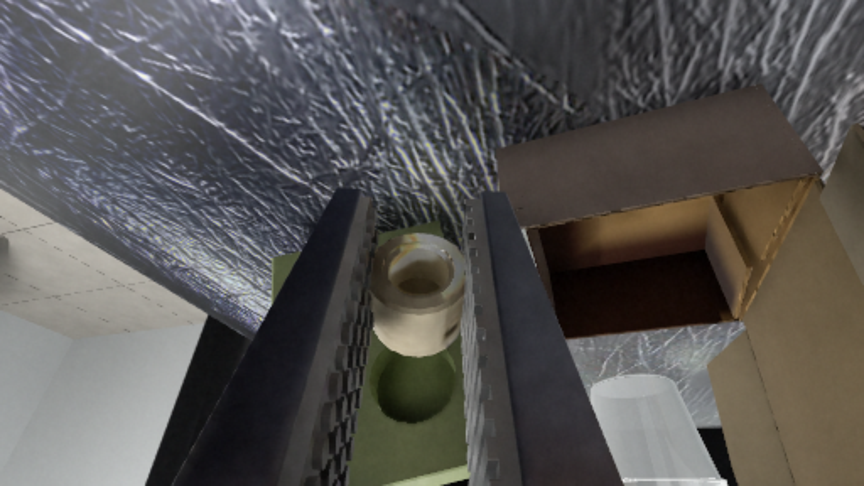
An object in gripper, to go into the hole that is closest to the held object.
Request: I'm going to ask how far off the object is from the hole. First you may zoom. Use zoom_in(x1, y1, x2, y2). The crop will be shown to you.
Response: zoom_in(320, 190, 580, 450)
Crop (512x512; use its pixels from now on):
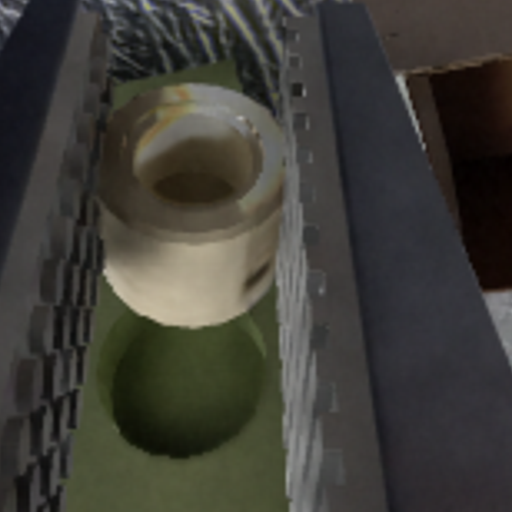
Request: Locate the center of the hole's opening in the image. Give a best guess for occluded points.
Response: (181, 366)
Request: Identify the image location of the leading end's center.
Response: (191, 249)
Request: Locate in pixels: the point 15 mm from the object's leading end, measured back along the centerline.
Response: (192, 162)
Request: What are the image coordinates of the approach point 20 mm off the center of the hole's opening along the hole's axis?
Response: (158, 311)
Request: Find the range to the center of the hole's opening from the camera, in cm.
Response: 11.7 cm
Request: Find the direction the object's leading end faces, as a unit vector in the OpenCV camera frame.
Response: [-0.03, 0.68, 0.74]
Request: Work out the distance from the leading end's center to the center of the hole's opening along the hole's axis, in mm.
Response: 29.6 mm
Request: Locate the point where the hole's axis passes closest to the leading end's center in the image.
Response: (144, 276)
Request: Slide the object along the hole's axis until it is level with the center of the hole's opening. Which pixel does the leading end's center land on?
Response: (218, 344)
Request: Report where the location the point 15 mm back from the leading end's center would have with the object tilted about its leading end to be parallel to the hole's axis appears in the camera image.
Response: (171, 179)
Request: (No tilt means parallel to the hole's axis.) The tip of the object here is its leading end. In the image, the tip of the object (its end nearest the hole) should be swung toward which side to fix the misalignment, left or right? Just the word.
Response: right
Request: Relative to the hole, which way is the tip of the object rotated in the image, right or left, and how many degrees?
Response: Left, 9 degrees
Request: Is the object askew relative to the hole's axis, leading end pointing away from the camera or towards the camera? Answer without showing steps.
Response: Towards
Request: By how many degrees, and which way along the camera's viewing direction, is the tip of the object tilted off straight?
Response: 4° toward the camera
